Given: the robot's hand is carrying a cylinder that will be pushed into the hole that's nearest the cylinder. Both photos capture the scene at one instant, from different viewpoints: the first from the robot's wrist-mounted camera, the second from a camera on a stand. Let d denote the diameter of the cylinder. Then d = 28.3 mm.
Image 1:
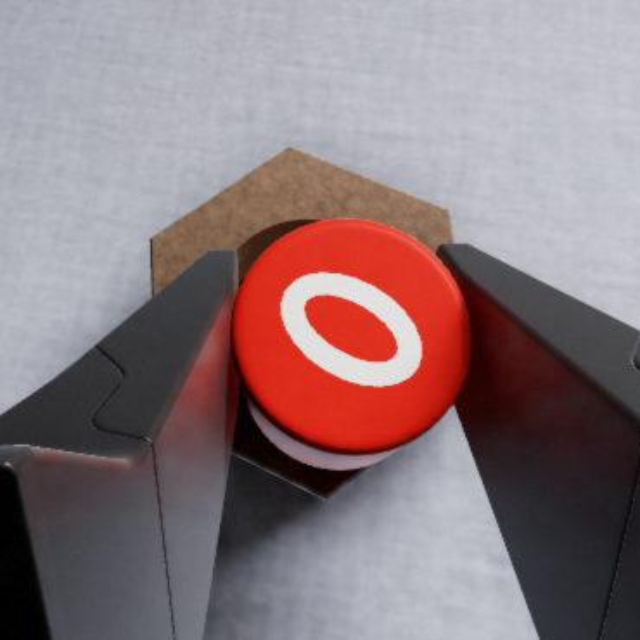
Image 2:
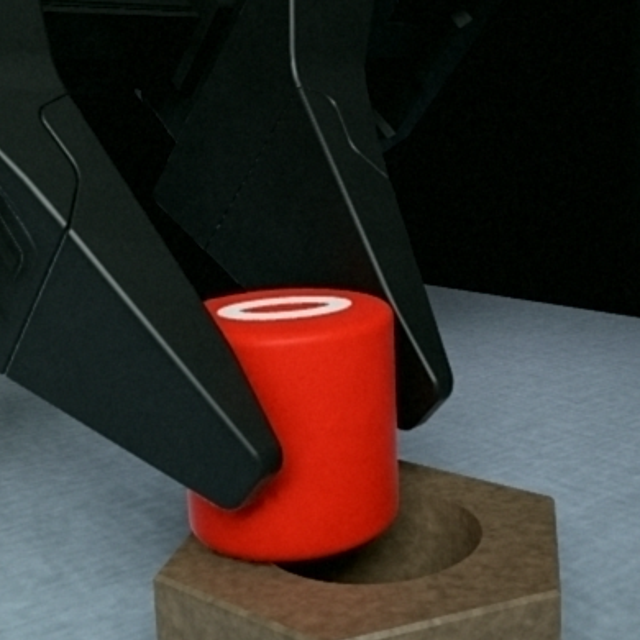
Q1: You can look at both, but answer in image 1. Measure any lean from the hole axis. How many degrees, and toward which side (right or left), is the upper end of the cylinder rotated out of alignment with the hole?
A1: 2° to the right

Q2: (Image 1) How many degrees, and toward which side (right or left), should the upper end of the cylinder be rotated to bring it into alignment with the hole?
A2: 2° to the left

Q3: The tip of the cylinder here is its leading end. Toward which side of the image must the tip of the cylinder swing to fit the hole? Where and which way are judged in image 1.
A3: Right

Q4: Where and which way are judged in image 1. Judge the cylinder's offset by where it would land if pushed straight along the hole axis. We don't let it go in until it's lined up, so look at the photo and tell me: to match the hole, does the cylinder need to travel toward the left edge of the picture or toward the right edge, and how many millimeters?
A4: Toward the left edge, 4.1 mm

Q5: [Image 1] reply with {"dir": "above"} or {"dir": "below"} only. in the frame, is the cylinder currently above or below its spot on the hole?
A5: {"dir": "below"}

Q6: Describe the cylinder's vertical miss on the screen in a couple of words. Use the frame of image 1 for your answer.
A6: Too far down

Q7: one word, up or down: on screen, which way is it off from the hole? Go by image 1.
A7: down
